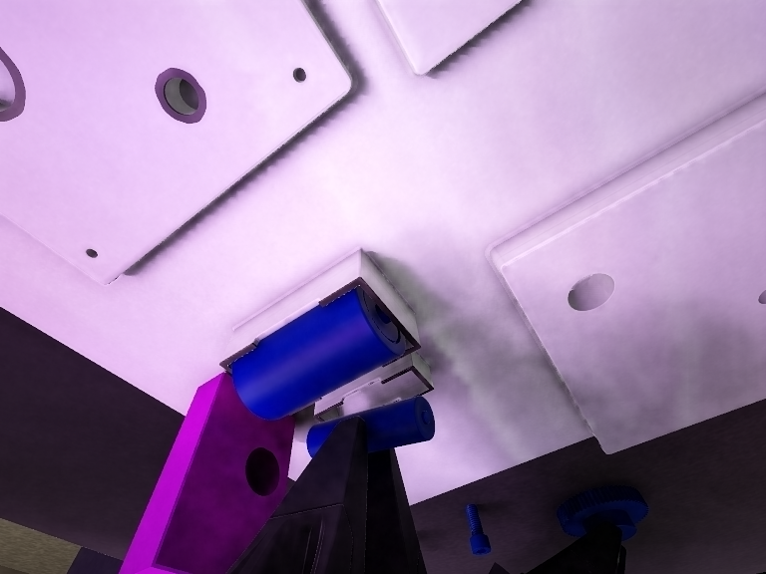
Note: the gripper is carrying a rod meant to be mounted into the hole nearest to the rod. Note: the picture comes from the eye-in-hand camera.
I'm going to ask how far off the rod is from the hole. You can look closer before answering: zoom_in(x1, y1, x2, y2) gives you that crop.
zoom_in(240, 300, 490, 550)
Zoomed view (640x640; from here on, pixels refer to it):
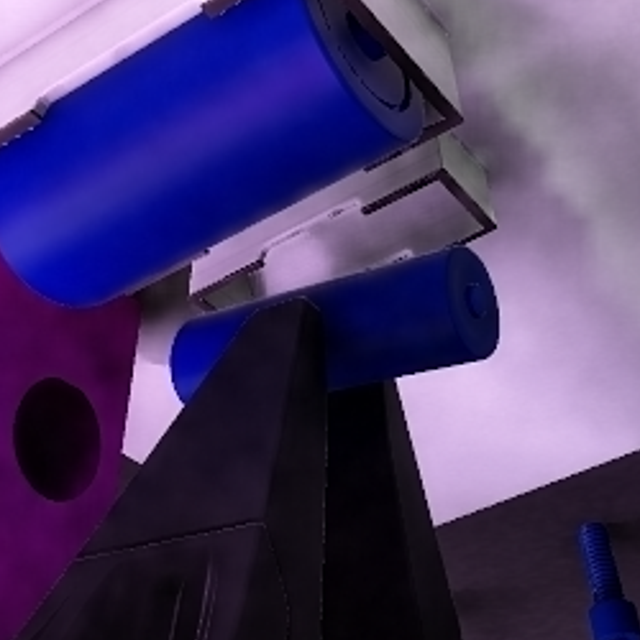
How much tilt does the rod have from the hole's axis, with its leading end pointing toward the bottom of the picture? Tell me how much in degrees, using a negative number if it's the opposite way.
-9
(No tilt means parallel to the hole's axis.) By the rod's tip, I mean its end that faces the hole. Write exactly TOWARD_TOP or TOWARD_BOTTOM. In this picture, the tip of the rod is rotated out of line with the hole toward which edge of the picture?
TOWARD_TOP
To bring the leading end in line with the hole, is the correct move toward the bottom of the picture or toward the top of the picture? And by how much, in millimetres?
1 mm down
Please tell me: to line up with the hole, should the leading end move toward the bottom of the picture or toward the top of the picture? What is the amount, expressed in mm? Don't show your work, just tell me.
1 mm down
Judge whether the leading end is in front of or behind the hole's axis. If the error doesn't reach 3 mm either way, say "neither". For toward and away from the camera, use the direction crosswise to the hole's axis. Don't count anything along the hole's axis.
neither
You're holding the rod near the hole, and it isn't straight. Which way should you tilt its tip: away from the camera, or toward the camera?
toward
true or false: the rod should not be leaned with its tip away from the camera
true
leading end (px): (200,365)
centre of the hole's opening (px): (59,437)
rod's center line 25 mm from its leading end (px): (327,335)
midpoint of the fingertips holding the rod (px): (311,333)
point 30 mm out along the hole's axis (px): (198,370)
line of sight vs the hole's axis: 46°
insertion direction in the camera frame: [-0.82, 0.50, 0.28]
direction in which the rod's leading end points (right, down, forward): [-0.81, 0.37, 0.44]
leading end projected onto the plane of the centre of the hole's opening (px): (59,433)
